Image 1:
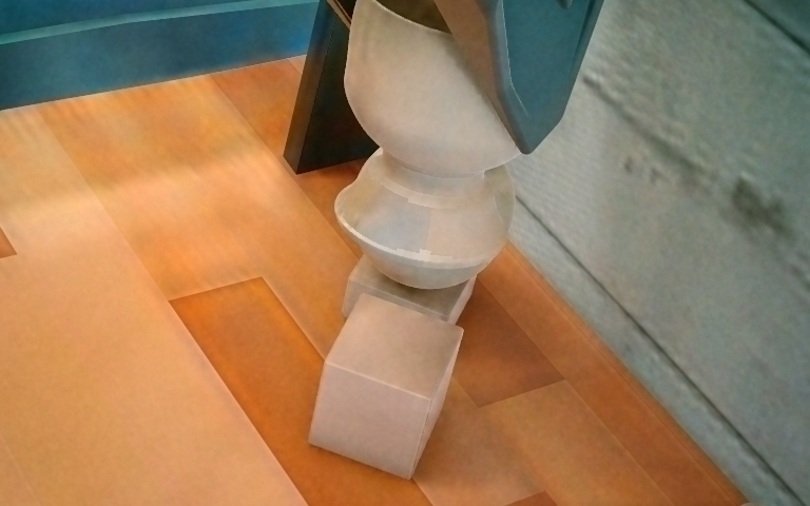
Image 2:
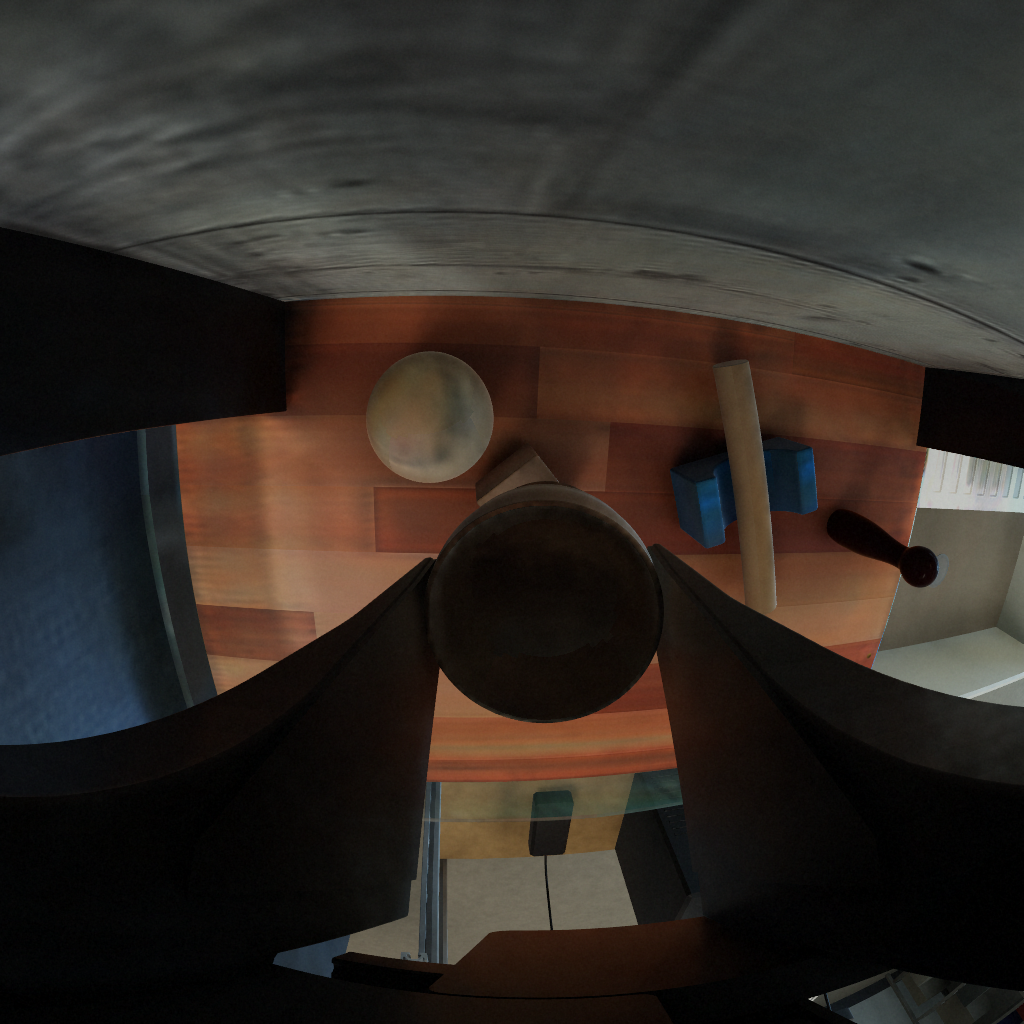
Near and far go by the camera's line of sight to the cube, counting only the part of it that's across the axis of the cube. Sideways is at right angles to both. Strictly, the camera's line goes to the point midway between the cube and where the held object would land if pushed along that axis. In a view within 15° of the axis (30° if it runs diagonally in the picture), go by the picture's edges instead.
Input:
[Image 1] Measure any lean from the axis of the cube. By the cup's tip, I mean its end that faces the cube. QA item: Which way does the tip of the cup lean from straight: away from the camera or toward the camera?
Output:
The tip leans 11° toward the camera.

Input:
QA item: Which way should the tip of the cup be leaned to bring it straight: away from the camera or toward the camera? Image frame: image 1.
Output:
The tip should be leaned 11° away from the camera.

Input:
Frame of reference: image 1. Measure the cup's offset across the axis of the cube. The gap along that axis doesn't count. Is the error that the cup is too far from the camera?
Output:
No

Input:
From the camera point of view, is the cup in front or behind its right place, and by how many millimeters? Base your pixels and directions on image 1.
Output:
In front, 1.1 mm

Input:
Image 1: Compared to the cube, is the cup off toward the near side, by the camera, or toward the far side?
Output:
Toward the near side, 1.1 mm.

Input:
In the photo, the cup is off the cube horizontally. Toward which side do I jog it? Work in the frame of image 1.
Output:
The right side

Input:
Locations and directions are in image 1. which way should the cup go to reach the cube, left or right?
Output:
right

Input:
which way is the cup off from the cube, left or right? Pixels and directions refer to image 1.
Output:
left
